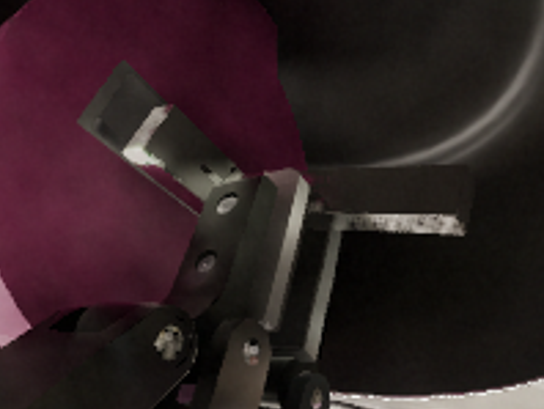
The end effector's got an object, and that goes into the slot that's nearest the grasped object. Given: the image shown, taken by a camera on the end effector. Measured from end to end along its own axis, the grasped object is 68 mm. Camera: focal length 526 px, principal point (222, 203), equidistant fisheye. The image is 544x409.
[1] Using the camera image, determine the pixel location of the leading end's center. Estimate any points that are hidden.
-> (208, 196)
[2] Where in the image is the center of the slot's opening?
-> (191, 172)
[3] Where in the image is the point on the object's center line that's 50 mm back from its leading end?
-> (380, 188)
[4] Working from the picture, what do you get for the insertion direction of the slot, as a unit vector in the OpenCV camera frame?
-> [-0.75, 0.13, 0.65]
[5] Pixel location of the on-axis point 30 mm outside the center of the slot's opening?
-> (282, 151)
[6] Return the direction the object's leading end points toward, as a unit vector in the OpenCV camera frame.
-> [-0.71, 0.02, 0.70]
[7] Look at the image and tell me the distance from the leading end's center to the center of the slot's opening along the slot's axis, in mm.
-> 4.7 mm
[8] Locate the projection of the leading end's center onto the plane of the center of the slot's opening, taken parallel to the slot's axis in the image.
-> (196, 198)
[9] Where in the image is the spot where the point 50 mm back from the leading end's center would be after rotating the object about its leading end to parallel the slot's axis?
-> (385, 164)
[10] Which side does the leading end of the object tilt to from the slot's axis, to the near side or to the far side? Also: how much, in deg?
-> Far side, 5 degrees
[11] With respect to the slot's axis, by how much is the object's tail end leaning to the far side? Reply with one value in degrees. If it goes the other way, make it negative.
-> -5
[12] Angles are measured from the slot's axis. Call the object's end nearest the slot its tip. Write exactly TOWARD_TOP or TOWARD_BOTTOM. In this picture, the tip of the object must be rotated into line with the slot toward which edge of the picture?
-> TOWARD_BOTTOM
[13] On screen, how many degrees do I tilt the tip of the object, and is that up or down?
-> 5°, down
